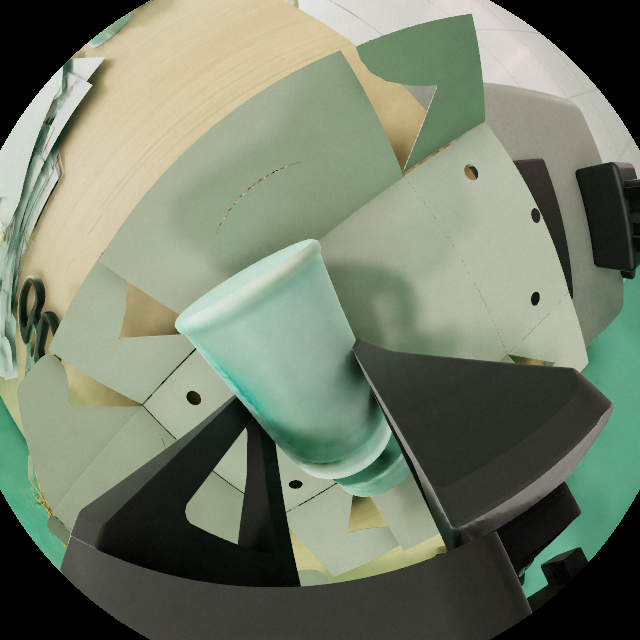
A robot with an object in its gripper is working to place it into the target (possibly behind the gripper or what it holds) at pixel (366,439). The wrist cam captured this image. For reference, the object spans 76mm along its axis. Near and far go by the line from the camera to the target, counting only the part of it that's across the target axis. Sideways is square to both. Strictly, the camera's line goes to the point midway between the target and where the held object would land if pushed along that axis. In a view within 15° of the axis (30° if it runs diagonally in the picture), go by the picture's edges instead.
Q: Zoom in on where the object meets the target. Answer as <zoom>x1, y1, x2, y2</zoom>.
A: <zoom>140, 230, 460, 550</zoom>
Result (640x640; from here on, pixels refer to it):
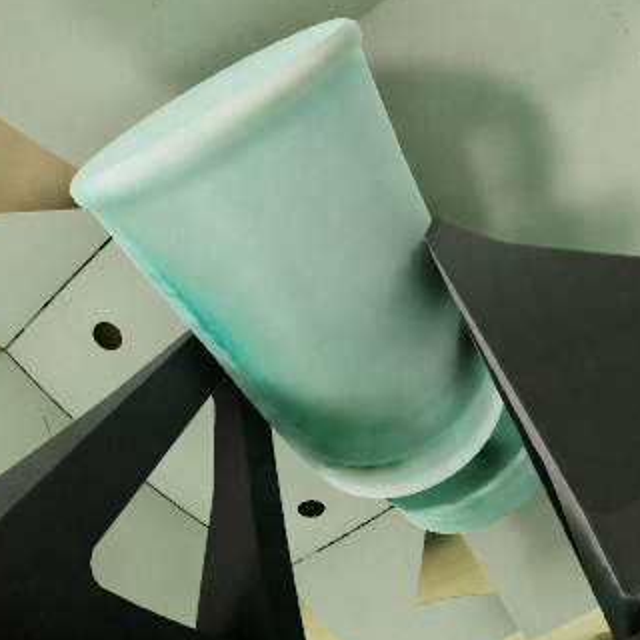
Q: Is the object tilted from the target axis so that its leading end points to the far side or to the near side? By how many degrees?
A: far side, 14°
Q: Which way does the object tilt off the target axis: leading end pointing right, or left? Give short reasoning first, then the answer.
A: Leading end at (400, 404)
50 mm back along its center line: (285, 228)
If it were straight, that would be at (240, 241)
The difference has a component of 41.3 px right
At about 5.56 px/mm, that's 41.3 / 5.56 = 7.4 mm
Its back end leans asin(7.4 / 50) = 9° that way, so its leading end points left
So: left
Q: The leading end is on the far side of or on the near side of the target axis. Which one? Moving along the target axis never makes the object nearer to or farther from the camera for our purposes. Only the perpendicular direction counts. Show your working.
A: Leading end at (400, 404), target at (453, 418)
Gap along the axis ≈ 15.5 mm
Pushed straight in, it lands at (440, 440)
Its miss has a component of 6.3 px to the near side
Scale that way ≈ 2.57 px/mm
Offset = 6.3 / 2.57 = 2.5 mm
So: near side
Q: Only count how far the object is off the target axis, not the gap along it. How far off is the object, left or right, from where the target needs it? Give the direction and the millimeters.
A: 6.1 mm left
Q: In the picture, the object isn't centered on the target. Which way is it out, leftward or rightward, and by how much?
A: Leftward, 6.1 mm
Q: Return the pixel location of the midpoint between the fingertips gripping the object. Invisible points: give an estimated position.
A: (332, 290)
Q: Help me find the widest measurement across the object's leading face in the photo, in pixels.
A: 212 px
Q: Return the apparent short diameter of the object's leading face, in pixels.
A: 153 px
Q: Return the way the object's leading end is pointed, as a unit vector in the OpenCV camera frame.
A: [0.43, 0.82, 0.38]
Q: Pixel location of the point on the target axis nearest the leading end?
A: (415, 381)
